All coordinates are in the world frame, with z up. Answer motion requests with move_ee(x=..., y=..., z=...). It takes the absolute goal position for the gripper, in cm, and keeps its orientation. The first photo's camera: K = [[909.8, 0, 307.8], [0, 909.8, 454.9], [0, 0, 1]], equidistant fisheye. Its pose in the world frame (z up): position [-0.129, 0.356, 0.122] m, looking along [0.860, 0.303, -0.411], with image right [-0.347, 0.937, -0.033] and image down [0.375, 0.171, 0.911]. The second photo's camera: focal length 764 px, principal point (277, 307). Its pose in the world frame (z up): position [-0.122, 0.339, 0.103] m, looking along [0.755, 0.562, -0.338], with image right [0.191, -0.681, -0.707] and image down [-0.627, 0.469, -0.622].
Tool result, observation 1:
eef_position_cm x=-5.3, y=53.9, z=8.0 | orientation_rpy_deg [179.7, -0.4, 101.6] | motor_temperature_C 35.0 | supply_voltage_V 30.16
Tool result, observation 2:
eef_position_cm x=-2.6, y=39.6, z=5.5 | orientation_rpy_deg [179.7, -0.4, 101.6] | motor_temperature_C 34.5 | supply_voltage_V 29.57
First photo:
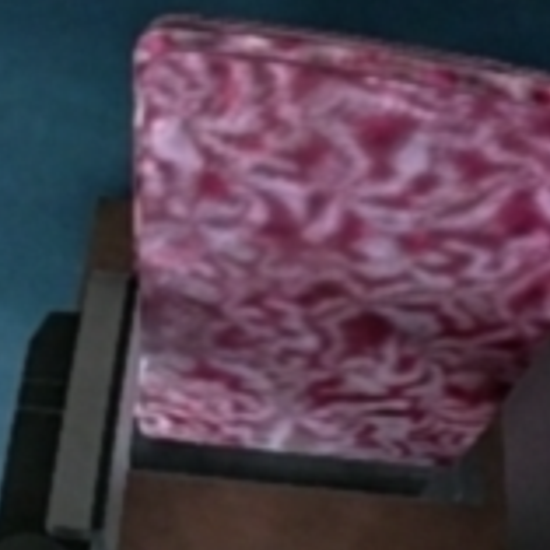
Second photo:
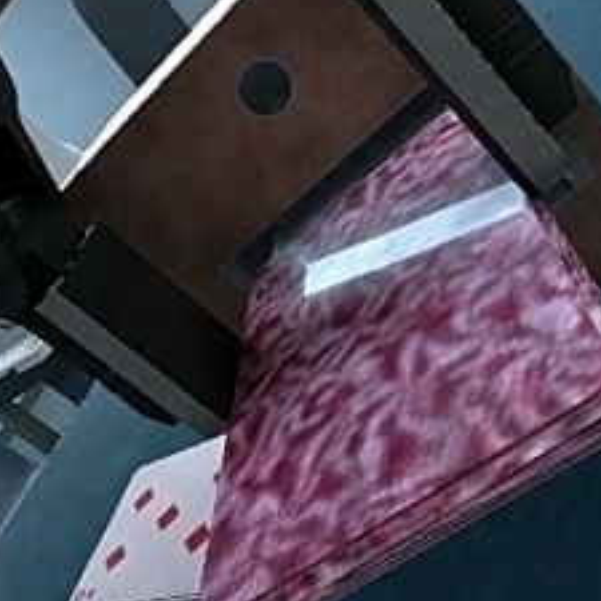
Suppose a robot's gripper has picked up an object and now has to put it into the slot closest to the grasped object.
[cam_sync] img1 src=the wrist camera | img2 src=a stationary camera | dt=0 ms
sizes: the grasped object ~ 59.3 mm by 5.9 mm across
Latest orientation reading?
[179.7, -0.4, 101.6]
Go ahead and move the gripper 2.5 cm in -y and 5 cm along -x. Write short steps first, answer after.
Now at x=-2.6, y=39.6, z=5.5
Move by x=-5.0, y=-2.5, z=0.0
x: -2.6 - 5.0 = -7.6
y: 39.6 - 2.5 = 37.1
z: 5.5 + 0.0 = 5.5
Final answer: move_ee(x=-7.6, y=37.1, z=5.5)
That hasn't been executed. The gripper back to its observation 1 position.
move_ee(x=-5.3, y=53.9, z=8.0)
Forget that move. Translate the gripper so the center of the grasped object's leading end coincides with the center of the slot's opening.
move_ee(x=-2.3, y=39.6, z=5.8)
